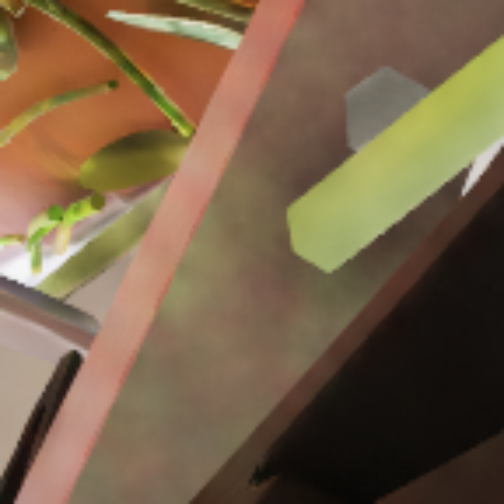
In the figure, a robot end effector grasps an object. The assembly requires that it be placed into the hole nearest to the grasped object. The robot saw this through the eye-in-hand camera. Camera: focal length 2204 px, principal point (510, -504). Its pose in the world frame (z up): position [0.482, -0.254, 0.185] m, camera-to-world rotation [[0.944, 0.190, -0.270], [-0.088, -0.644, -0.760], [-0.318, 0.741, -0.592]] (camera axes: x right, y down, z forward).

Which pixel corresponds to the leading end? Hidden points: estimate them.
(321, 231)

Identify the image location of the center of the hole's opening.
(391, 119)

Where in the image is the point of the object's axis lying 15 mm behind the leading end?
(410, 165)

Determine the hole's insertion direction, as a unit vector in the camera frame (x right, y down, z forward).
[-0.38, 0.47, 0.80]

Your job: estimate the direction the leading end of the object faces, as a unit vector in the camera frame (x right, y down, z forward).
[-0.58, 0.58, 0.57]

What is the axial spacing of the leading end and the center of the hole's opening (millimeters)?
9.6

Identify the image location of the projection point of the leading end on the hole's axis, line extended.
(424, 94)

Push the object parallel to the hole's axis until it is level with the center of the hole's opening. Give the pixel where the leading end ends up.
(290, 252)

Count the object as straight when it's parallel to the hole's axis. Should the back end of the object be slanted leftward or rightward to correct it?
It should be slanted leftward.

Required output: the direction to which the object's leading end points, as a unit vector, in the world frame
[-0.59, -0.76, 0.28]

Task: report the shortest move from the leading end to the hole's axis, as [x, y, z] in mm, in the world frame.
[4.1, -2.2, -16.3]

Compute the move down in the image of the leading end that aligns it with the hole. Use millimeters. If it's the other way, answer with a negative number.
-13.7

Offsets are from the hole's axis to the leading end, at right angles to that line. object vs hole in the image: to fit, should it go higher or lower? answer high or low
high

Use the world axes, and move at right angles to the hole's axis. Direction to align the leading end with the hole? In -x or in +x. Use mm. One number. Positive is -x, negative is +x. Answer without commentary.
-4.1

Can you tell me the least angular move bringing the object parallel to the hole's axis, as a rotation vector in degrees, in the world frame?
[14, -8, 9]

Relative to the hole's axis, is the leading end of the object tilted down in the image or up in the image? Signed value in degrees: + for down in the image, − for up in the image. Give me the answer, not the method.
12

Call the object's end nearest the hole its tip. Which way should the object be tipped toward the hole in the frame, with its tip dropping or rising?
rising
